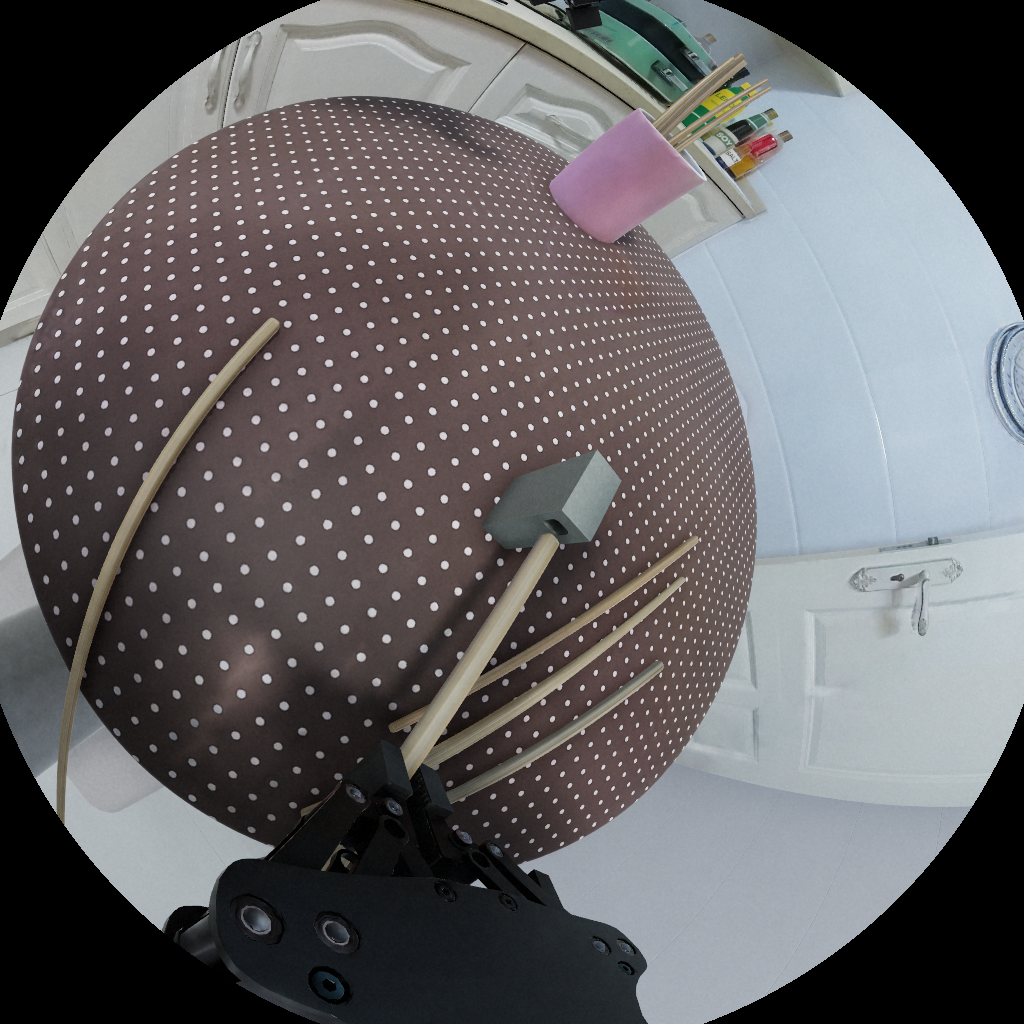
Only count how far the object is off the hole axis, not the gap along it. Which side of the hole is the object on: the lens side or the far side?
the far side
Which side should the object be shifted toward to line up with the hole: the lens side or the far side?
the lens side
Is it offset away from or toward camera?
Away
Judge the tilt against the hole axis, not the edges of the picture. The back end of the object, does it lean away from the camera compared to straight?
No
